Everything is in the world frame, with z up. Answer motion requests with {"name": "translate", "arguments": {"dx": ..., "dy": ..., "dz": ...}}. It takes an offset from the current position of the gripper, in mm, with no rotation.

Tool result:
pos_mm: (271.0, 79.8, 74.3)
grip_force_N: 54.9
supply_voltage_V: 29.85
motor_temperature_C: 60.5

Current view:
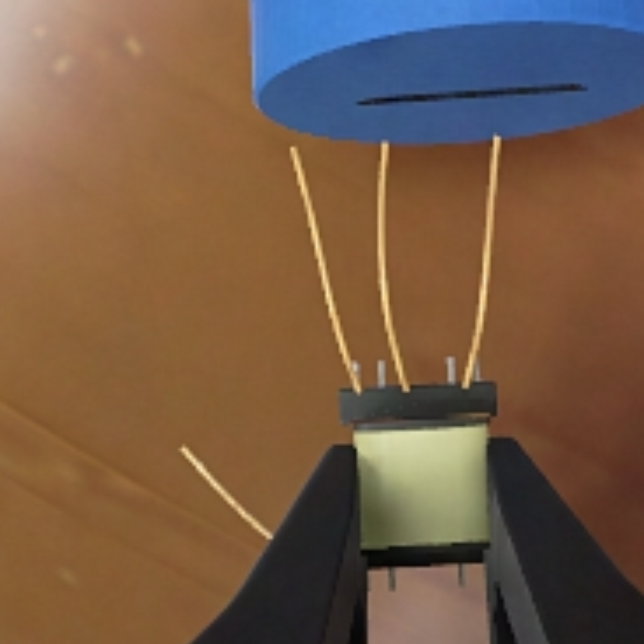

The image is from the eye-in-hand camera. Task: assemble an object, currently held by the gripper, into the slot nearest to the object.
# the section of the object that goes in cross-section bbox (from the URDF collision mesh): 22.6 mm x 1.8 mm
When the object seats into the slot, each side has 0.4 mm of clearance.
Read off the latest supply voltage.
29.85 V

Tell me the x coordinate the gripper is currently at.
271.0 mm
